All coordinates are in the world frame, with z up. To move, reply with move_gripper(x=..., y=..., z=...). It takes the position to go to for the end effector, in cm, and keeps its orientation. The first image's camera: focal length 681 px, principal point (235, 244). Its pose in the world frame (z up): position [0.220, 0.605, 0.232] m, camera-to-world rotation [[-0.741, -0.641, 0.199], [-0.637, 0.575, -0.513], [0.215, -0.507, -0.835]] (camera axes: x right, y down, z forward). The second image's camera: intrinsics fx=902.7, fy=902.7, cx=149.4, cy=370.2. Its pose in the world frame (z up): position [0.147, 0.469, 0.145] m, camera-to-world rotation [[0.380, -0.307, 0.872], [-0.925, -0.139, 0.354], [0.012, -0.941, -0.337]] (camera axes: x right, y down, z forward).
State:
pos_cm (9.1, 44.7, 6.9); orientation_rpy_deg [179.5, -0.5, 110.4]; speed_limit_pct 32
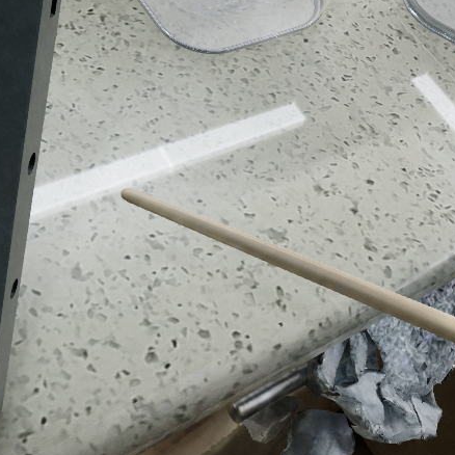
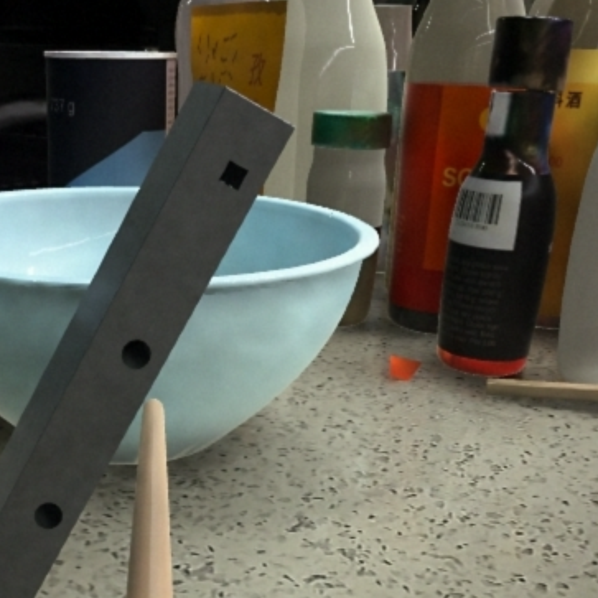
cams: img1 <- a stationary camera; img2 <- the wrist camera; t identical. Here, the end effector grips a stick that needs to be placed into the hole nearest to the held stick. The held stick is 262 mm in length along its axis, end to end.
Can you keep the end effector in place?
move_gripper(x=9.1, y=44.7, z=6.9)
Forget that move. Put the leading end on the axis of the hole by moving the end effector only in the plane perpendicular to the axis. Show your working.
Now at (9.1, 44.7, 6.9)
Move by (0.0, 0.0, 0.2)
x: 9.1 + 0.0 = 9.1
y: 44.7 + 0.0 = 44.7
z: 6.9 + 0.2 = 7.1
=> move_gripper(x=9.1, y=44.7, z=7.1)
